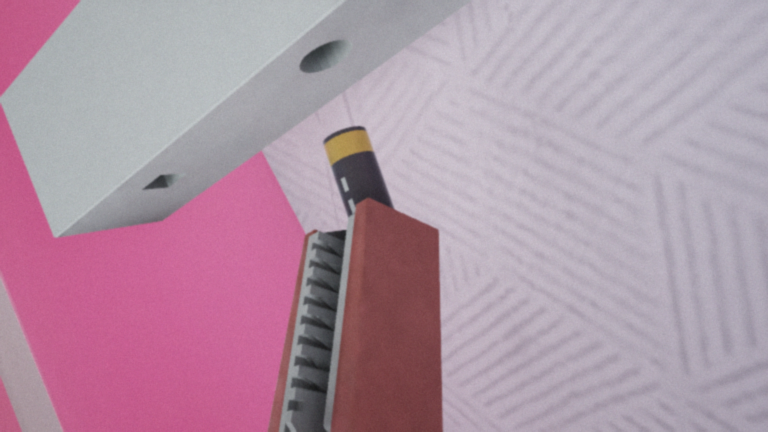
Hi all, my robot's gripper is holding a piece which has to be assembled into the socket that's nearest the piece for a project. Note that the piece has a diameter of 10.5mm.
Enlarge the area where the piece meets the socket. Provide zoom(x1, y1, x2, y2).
zoom(190, 0, 450, 260)
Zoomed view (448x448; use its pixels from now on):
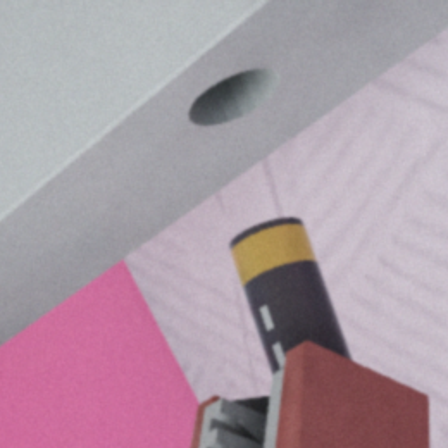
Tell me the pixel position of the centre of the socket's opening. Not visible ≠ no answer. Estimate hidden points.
(234, 98)
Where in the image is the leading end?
(265, 233)
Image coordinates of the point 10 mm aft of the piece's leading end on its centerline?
(290, 303)
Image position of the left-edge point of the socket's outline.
(189, 119)
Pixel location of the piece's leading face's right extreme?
(303, 219)
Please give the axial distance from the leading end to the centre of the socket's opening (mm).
20 mm
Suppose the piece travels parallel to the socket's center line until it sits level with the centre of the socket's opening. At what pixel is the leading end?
(204, 101)
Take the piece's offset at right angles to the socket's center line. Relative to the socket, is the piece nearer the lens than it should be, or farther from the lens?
Nearer
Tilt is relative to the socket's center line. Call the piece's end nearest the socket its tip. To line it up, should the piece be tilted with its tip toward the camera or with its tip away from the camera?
Tilt it 4° with its tip toward the camera.
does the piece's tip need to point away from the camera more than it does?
no
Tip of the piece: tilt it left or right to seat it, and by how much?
Left by 5°
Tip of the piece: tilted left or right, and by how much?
Right by 5°
